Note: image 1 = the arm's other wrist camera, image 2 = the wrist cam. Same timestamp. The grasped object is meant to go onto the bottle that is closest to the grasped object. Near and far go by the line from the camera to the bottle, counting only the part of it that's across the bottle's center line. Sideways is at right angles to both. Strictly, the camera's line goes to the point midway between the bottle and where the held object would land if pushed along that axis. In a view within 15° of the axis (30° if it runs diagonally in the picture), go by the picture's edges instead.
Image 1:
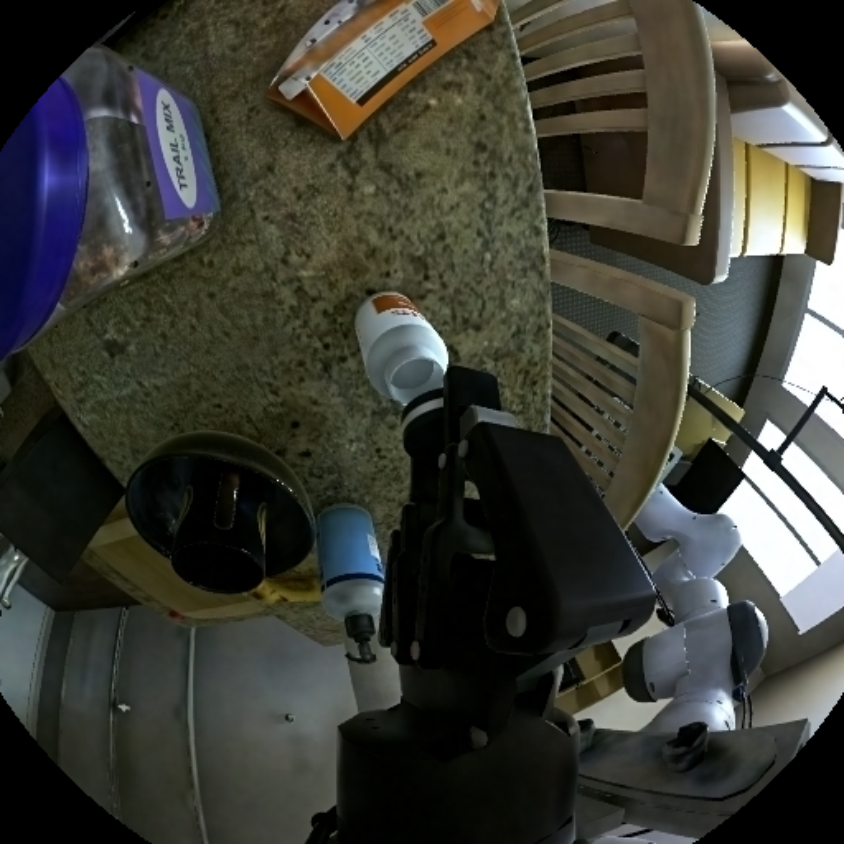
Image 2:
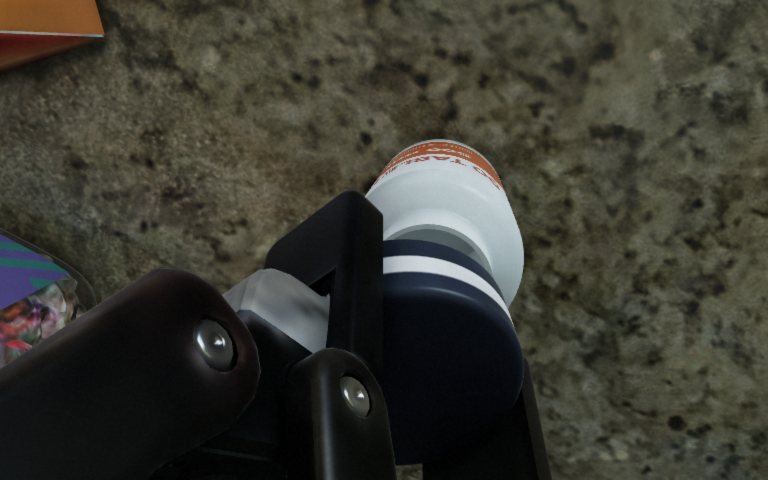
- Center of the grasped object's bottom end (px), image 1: (445, 415)
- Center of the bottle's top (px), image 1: (417, 382)
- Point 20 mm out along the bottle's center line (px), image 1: (427, 402)
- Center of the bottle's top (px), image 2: (428, 287)
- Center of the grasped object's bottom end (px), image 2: (397, 330)
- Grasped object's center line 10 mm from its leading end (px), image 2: (402, 369)
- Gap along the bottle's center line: 41.9 mm
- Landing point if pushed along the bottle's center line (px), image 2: (412, 263)
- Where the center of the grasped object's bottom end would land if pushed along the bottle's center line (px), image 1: (421, 371)

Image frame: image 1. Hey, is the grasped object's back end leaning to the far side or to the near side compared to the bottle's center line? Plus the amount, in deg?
14 degrees to the far side

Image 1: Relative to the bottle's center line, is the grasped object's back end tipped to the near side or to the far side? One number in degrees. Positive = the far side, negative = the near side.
14

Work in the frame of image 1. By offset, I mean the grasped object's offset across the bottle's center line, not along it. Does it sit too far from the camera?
No.

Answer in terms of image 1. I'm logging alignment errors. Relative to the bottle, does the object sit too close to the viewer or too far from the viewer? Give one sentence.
It sits too close to the viewer.

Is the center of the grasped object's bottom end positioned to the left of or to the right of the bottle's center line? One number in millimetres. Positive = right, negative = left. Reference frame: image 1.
4.9

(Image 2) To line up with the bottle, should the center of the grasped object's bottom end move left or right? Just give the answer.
Right

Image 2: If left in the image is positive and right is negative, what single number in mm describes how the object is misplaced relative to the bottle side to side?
+4.8 mm
